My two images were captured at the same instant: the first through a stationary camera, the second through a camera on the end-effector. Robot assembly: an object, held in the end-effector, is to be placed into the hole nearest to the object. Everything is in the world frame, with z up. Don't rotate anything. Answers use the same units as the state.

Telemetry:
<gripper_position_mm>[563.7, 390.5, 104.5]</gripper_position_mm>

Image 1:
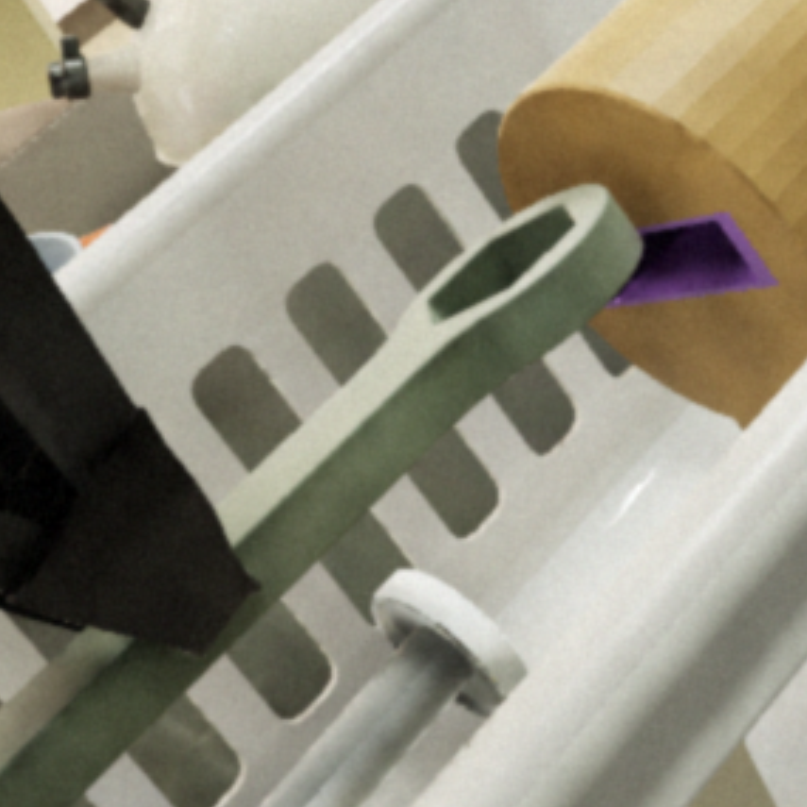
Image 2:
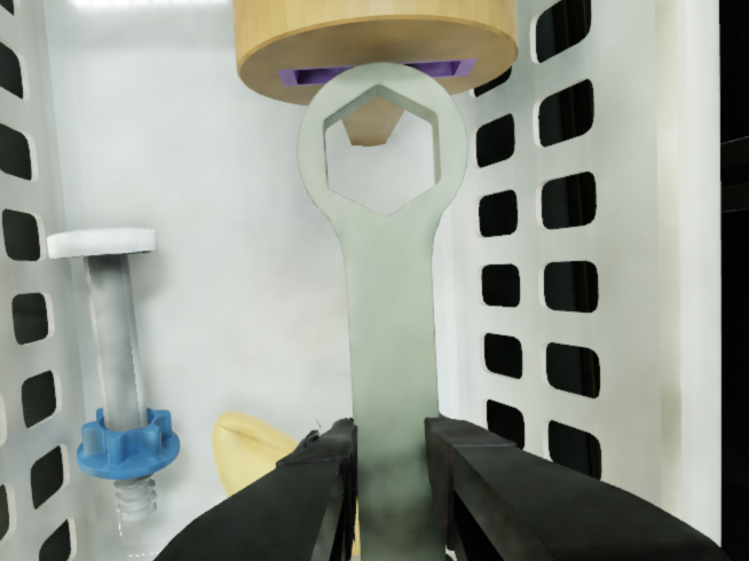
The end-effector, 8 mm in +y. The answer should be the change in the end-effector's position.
[0.0, 8.0, 0.0]
